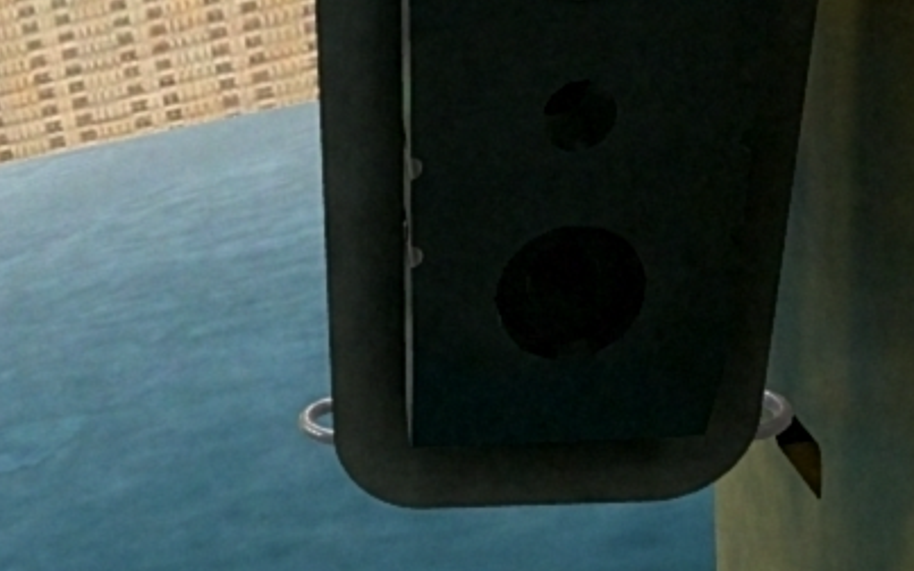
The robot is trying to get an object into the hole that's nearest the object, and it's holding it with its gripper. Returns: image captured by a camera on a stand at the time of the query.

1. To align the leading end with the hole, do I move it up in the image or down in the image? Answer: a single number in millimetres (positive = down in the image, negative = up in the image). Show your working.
Leading end at (790, 408), hole at (797, 444)
Gap along the axis ≈ 1.5 mm
Pushed straight in, it lands at (818, 404)
Its miss has a component of 37.1 px up in the image
Scale that way ≈ 16.29 px/mm
Offset = 37.1 / 16.29 = 2.3 mm
=> 2.3

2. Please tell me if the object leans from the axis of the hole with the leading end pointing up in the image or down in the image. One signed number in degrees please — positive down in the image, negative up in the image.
6

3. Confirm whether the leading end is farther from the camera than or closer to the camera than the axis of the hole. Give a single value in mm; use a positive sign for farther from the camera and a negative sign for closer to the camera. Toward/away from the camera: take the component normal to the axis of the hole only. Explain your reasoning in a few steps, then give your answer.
Leading end at (790, 408), hole at (797, 444)
Gap along the axis ≈ 1.5 mm
Pushed straight in, it lands at (818, 404)
Its miss has a component of 26.0 px closer to the camera
Scale that way ≈ 4.49 px/mm
Offset = 26.0 / 4.49 = 5.8 mm
=> -5.8

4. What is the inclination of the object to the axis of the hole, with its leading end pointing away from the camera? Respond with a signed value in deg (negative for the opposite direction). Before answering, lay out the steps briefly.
If it were straight, the object would be seen about 77° from end-on
It's seen about 73° from end-on
Its rear end leans 77 - 73 = 4° closer to the camera, so its leading end points farther from the camera
=> 4

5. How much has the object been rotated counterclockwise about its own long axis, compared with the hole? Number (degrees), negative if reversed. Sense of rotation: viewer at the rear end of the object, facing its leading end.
-4

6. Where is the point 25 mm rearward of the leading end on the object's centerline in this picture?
(360, 423)

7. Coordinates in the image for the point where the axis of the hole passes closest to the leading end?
(771, 448)
